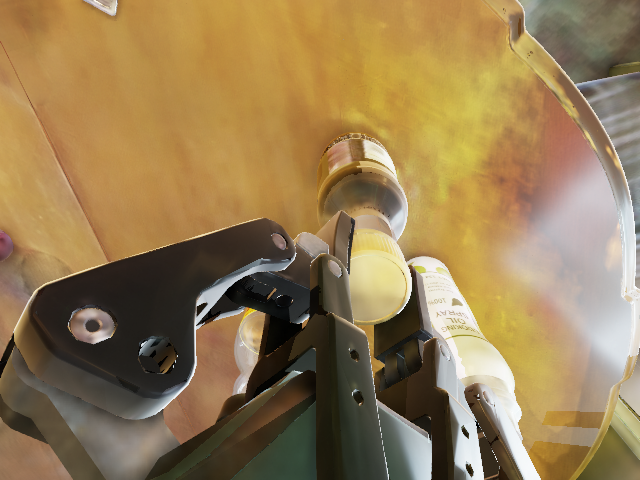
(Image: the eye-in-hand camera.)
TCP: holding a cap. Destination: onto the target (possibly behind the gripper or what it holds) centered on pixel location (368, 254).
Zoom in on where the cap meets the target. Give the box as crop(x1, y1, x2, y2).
crop(290, 200, 450, 360)
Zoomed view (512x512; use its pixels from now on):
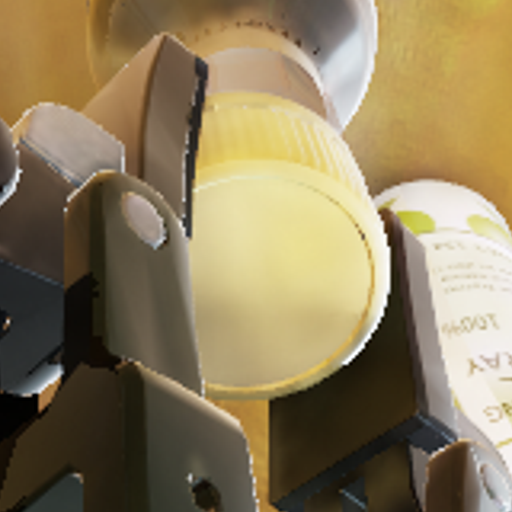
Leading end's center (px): (232, 210)
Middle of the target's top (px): (252, 174)
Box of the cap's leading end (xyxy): [103, 90, 361, 321]
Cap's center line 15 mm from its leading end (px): (243, 268)
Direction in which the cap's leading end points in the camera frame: [0.03, -0.38, 0.93]
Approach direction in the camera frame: [0.05, -0.39, 0.92]
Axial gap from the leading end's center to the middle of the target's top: 15.2 mm
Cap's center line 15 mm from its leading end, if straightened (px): (240, 269)
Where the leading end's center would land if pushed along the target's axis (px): (225, 162)

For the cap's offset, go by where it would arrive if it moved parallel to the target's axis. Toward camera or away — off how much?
2.5 mm toward the camera.

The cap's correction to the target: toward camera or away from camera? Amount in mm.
Away from camera, 2.5 mm.

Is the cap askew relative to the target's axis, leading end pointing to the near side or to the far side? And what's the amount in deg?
0 deg

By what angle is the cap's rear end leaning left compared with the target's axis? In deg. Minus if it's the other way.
-1

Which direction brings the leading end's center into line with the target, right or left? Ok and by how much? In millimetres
3.5 mm right
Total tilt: 1 deg
